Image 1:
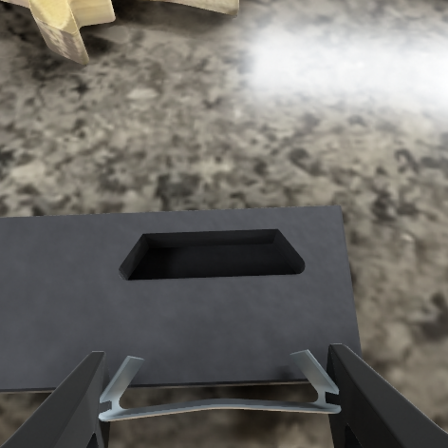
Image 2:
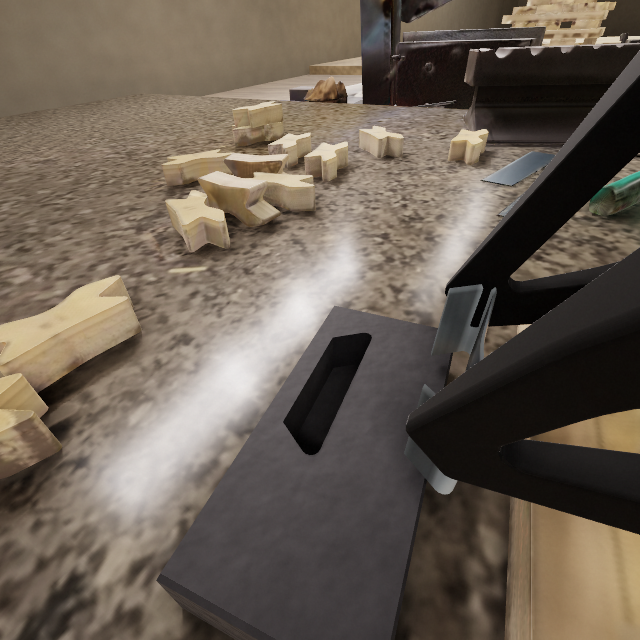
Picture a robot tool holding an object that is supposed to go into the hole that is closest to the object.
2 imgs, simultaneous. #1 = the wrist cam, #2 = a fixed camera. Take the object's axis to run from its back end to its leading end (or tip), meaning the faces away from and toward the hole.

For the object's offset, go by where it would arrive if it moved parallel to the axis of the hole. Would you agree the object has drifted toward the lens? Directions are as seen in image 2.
Yes

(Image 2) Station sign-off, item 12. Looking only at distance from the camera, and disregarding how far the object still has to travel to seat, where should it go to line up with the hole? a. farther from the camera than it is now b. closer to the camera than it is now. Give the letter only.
a

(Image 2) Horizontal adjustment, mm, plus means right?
-30.2 mm

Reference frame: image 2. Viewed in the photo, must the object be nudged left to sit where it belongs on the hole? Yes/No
Yes

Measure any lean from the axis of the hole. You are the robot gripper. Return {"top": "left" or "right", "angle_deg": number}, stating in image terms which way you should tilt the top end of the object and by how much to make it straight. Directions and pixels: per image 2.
{"top": "left", "angle_deg": 3}

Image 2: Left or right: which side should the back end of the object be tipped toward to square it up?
Left
